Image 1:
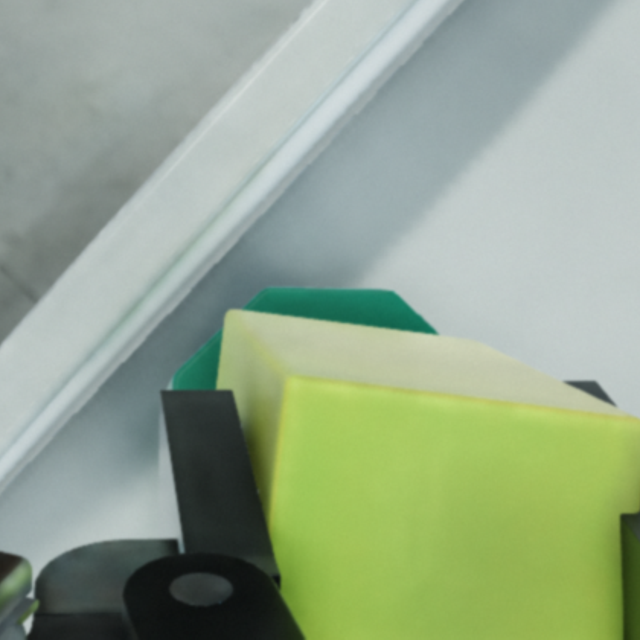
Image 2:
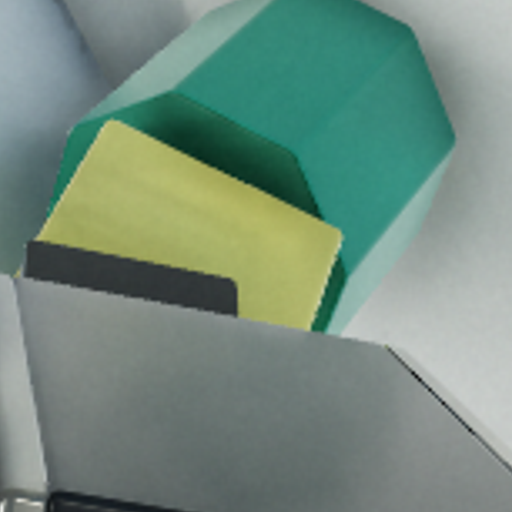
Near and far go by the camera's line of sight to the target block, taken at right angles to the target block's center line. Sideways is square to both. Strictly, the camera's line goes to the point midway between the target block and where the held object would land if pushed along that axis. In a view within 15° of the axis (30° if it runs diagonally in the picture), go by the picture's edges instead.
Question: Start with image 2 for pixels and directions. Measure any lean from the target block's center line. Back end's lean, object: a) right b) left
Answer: a
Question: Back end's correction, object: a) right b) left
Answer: b
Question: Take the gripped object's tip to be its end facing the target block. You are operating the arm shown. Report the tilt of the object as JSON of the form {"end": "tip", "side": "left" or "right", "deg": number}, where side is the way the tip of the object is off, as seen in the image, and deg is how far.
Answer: {"end": "tip", "side": "left", "deg": 10}
